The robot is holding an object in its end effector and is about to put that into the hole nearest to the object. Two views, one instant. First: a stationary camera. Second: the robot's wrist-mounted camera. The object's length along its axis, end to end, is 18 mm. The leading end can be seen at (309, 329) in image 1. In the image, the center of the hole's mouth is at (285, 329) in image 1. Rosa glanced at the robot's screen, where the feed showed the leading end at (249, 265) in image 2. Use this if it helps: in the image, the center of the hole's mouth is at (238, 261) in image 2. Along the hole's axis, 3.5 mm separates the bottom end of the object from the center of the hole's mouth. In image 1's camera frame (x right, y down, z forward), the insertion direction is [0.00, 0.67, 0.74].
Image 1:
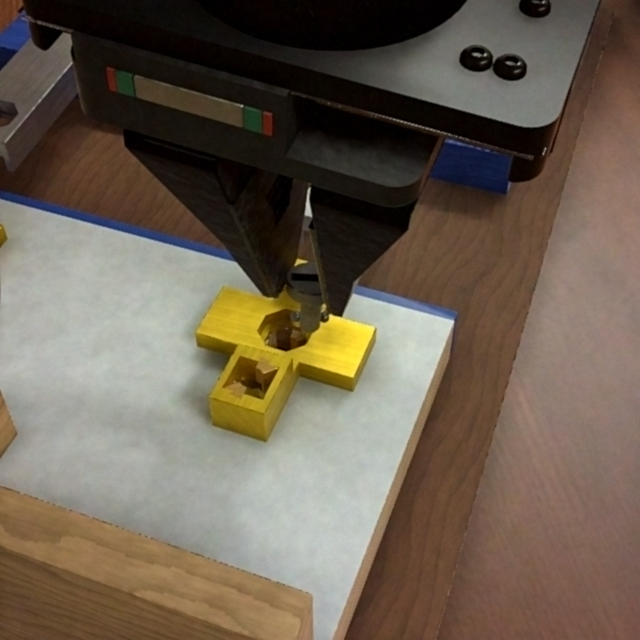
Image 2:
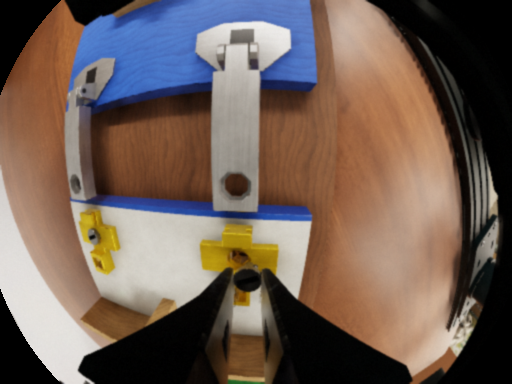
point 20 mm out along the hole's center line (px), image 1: (283, 280)
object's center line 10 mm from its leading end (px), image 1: (311, 301)
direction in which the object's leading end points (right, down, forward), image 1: [-0.06, 0.76, 0.65]
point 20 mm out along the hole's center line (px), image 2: (233, 281)
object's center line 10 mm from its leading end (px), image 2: (248, 273)
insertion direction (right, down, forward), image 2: [0.05, -0.22, 0.97]
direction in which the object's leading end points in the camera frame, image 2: [0.03, -0.08, 1.00]
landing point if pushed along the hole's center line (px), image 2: (250, 262)
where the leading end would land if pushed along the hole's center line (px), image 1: (309, 337)

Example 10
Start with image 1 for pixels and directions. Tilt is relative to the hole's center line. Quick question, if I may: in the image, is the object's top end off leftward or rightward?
It is off 4° rightward.

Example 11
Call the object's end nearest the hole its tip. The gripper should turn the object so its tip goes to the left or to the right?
So the tip goes to the right.

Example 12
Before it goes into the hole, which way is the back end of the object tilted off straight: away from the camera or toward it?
The back end is tilted 8° away from the camera.

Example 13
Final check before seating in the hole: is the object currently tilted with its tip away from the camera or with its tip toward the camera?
It is tilted with its tip 8° toward the camera.

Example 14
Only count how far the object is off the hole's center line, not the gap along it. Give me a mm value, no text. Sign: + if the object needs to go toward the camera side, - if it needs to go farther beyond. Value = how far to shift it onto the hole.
-3

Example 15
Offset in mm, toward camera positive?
3 mm

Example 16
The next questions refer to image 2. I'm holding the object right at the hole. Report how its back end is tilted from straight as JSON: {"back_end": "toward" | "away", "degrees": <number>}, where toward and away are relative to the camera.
{"back_end": "toward", "degrees": 9}

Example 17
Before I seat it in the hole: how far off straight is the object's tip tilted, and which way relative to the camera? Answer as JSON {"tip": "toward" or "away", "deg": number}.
{"tip": "away", "deg": 9}
